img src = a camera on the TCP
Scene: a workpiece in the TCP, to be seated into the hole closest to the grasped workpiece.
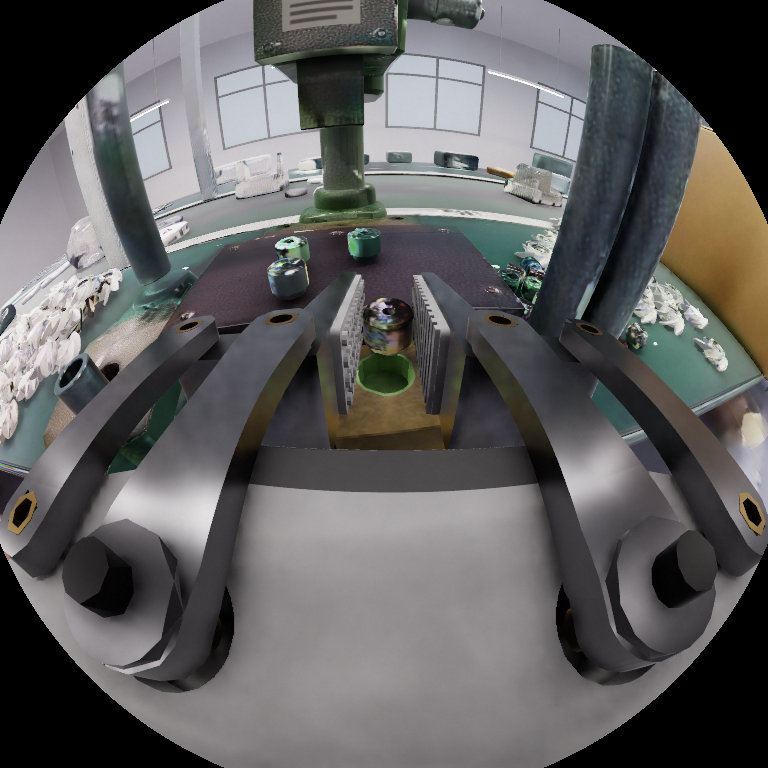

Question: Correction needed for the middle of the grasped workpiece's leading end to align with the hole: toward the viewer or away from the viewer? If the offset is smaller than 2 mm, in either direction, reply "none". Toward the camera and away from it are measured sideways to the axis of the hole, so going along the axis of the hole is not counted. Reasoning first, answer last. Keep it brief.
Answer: Leading end at (388, 345), hole at (385, 371)
Gap along the axis ≈ 4.2 mm
Pushed straight in, it lands at (387, 352)
Its miss has a component of 19.2 px away from the viewer
Scale that way ≈ 1.82 px/mm
Offset = 19.2 / 1.82 = 10.5 mm
So: toward
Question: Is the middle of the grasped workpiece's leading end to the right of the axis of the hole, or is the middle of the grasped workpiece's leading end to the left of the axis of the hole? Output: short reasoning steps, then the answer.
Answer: Leading end at (388, 345), hole at (385, 371)
Gap along the axis ≈ 4.2 mm
Pushed straight in, it lands at (387, 352)
Its miss has a component of 2.3 px to the right
Scale that way ≈ 2.55 px/mm
Offset = 2.3 / 2.55 = 0.9 mm
So: right
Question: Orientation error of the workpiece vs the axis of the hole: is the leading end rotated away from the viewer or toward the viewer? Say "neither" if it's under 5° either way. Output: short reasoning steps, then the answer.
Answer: If it were straight, the workpiece would be seen about 48° from end-on
It's seen about 47° from end-on
Its back end leans 48 - 47 = 1° toward the viewer, so its leading end points away from the viewer
So: neither
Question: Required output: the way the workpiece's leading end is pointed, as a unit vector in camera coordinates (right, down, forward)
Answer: [0.00, 0.63, 0.78]
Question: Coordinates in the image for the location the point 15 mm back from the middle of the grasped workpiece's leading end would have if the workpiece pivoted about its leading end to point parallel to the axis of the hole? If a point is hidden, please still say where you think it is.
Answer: (388, 314)
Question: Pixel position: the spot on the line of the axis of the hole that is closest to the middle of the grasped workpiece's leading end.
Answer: (385, 364)
